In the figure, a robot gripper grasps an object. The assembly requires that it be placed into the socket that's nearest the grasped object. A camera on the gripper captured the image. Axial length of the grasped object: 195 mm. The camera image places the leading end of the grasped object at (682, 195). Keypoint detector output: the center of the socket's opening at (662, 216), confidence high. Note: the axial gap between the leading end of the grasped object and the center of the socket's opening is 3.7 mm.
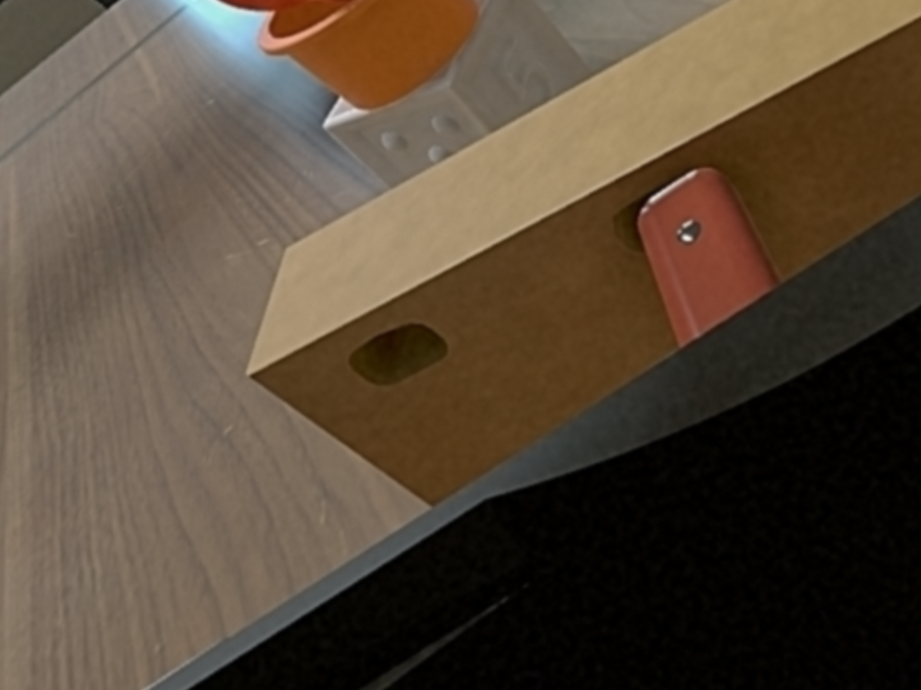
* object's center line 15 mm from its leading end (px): (708, 256)
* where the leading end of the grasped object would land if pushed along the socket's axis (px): (679, 181)
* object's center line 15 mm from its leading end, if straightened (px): (694, 259)
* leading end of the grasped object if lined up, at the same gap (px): (664, 231)
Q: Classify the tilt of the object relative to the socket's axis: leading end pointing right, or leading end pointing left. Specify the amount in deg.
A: left, 8°
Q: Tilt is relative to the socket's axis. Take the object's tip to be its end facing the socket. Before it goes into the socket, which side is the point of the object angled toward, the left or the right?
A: It's angled toward the left.
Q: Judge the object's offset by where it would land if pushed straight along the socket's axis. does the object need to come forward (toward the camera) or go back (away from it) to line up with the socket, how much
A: back, 7 mm
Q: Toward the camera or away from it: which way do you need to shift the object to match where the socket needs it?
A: Away
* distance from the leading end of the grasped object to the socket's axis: 8 mm
